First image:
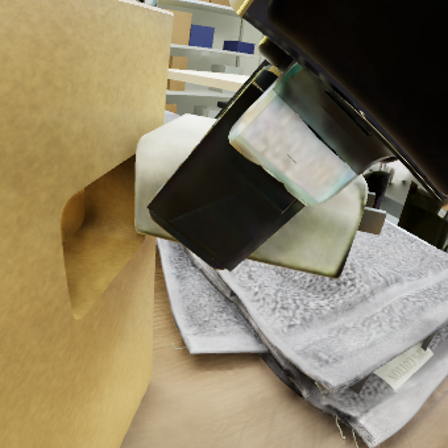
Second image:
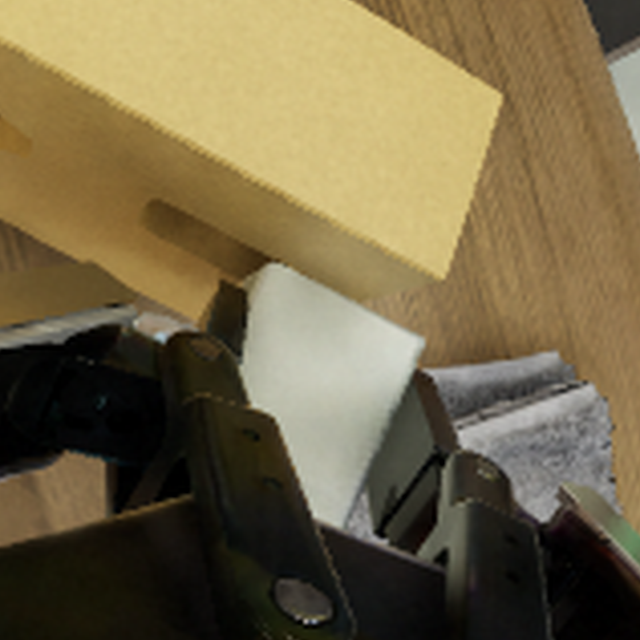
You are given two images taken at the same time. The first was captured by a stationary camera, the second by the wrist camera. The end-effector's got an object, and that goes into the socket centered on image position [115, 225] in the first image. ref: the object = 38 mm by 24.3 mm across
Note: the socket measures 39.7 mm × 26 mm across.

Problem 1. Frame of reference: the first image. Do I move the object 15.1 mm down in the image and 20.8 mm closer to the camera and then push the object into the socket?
Yes. It's already straight, so go ahead.
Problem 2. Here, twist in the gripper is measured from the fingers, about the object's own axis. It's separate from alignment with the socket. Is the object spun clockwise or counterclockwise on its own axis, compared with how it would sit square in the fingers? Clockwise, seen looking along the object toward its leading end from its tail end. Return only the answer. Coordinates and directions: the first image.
Clockwise
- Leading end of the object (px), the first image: (158, 167)
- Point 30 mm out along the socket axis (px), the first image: (259, 256)
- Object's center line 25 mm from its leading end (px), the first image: (253, 186)
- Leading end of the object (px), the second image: (334, 303)
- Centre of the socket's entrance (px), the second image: (224, 253)
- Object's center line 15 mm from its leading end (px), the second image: (308, 367)
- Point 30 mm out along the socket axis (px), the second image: (166, 382)
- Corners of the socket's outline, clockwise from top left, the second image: (154, 195), (328, 286), (283, 301), (131, 223)
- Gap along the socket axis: 0.2 mm
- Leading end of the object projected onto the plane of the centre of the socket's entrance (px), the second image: (334, 302)
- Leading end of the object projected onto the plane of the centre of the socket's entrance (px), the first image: (157, 167)
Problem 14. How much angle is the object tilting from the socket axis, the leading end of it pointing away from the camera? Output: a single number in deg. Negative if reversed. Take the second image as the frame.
-1.1
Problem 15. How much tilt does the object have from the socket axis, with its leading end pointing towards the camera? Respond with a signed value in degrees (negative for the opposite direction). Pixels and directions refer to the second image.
1.1
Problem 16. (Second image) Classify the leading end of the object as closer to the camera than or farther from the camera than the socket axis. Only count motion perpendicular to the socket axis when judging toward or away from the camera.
Farther
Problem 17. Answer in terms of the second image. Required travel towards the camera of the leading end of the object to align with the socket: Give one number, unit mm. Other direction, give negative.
1.8
